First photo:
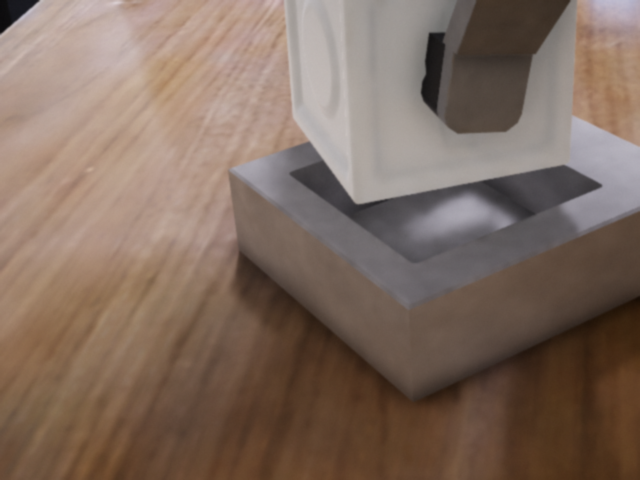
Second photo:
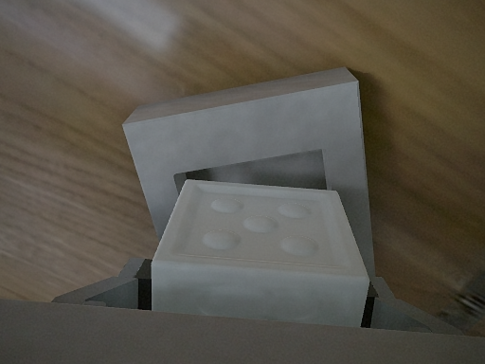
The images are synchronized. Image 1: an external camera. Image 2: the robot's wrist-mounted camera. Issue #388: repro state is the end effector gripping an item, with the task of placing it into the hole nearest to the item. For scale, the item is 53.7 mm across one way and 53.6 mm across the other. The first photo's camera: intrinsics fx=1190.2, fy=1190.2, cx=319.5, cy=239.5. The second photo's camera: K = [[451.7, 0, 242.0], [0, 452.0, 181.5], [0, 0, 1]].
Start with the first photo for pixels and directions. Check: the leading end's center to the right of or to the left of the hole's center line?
left

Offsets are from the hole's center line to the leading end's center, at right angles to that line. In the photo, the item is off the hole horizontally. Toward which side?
The left side

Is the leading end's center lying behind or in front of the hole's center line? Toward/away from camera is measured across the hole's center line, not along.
behind

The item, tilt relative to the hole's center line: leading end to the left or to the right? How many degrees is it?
1 degree left

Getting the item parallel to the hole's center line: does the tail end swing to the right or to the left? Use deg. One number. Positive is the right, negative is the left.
-1

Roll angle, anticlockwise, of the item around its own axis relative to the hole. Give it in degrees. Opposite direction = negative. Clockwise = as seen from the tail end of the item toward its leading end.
-15

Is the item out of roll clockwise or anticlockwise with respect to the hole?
clockwise

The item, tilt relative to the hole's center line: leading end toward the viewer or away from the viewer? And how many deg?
2 degrees toward

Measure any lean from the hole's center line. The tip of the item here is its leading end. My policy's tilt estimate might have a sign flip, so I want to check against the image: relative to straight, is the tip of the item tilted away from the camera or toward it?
The tip is tilted toward the camera.
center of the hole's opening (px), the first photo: [440, 179]
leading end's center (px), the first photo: [424, 141]
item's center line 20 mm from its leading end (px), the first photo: [422, 65]
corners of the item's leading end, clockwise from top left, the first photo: [292, 119], [480, 87], [571, 165], [355, 207]
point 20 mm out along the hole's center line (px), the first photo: [438, 107]
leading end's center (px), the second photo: [255, 249]
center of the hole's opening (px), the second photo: [261, 228]
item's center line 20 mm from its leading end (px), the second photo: [254, 281]
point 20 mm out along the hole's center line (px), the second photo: [262, 257]
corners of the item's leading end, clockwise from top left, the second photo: [185, 177], [338, 189], [318, 313], [183, 302]
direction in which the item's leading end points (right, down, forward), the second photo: [0.04, -0.39, 0.92]
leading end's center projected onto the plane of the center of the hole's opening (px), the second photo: [255, 235]
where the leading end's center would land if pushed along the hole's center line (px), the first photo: [425, 178]

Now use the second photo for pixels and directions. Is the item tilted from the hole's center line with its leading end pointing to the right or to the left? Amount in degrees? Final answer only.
1 degree right
